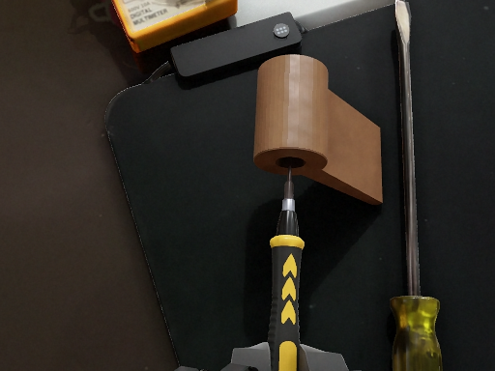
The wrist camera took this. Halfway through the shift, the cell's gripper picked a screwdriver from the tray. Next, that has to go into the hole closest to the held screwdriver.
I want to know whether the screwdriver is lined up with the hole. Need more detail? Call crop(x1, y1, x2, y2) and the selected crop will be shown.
crop(240, 140, 340, 240)
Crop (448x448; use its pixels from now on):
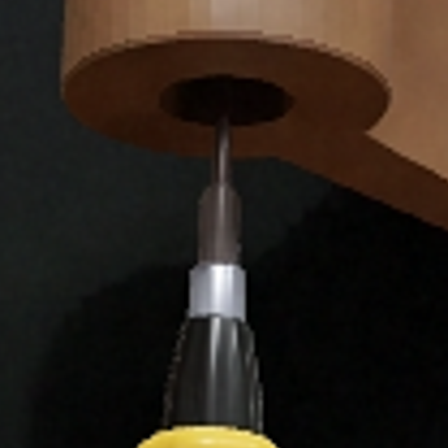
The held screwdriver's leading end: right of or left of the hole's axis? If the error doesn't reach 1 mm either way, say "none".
none
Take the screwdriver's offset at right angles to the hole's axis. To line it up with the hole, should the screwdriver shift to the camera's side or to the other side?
the camera's side
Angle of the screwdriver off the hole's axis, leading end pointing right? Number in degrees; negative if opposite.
0
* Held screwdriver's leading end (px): (223, 111)
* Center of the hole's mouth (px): (225, 101)
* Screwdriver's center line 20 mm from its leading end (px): (216, 304)
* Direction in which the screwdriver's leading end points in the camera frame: [0.06, -0.95, 0.31]
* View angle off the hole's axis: 69 degrees
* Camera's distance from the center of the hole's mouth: 24.1 cm
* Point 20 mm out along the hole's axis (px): (220, 295)
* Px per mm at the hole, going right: 10.0
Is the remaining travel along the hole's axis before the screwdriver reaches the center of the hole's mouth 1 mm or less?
Yes
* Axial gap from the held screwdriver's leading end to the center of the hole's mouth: 0.2 mm
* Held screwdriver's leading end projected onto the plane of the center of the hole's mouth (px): (223, 109)
